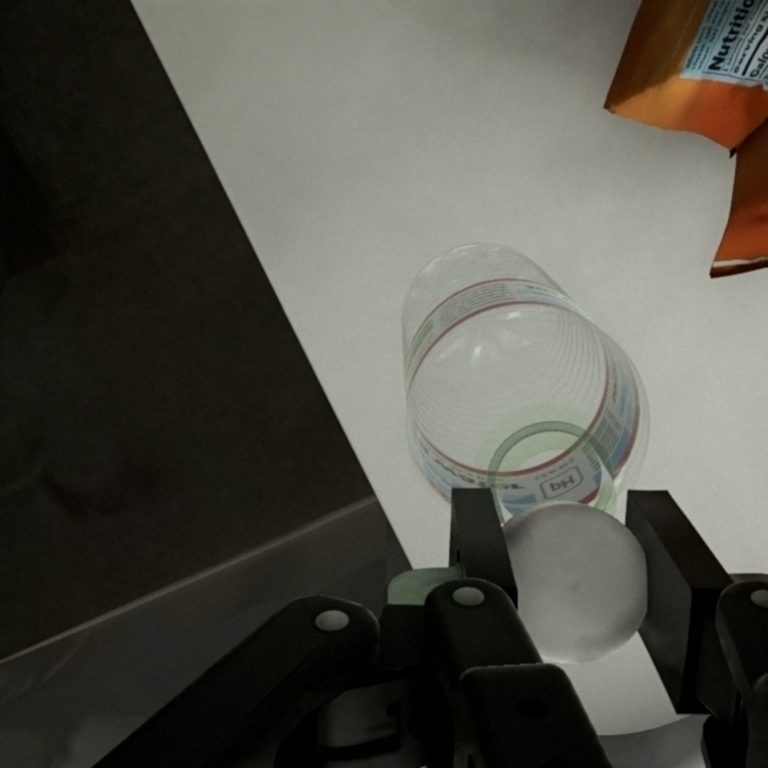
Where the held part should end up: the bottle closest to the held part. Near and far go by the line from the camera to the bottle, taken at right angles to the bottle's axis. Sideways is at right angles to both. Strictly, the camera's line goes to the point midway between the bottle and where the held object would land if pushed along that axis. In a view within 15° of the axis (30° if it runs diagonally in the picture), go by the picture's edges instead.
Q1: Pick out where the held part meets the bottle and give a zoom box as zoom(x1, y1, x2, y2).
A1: zoom(330, 300, 750, 720)
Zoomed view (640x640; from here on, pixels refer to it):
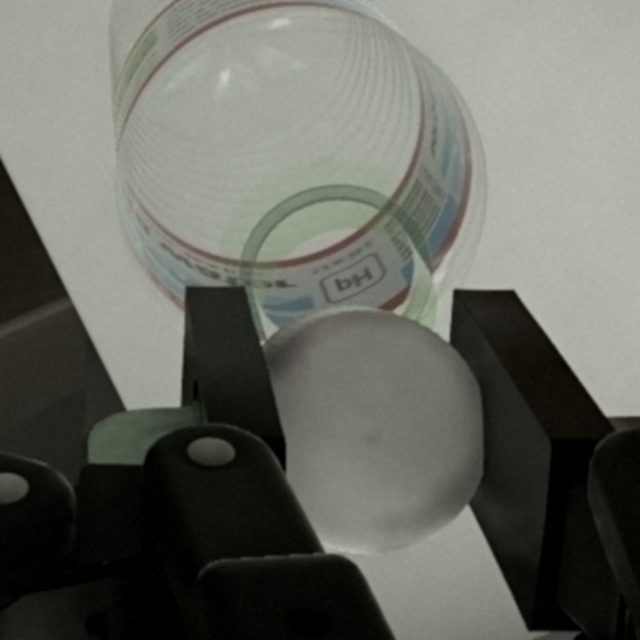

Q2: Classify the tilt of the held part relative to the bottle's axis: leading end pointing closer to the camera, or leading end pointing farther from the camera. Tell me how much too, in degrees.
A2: 21° farther

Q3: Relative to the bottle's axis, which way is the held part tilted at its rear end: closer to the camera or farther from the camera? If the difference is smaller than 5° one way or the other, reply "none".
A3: Closer

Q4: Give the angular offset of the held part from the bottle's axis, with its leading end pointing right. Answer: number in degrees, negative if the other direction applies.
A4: -9

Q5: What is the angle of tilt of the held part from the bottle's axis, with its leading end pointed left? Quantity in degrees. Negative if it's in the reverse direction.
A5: +9
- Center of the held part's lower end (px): (350, 422)
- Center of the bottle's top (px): (336, 279)
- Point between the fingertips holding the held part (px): (343, 356)
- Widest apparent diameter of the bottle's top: 196 px
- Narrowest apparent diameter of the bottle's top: 174 px
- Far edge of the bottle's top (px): (367, 361)
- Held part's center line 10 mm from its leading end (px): (368, 431)
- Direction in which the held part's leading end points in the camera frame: [0.00, 0.11, 0.99]
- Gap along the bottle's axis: 39 mm
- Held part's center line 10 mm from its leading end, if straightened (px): (366, 466)
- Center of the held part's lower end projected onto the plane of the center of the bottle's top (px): (304, 288)
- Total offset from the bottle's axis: 5 mm
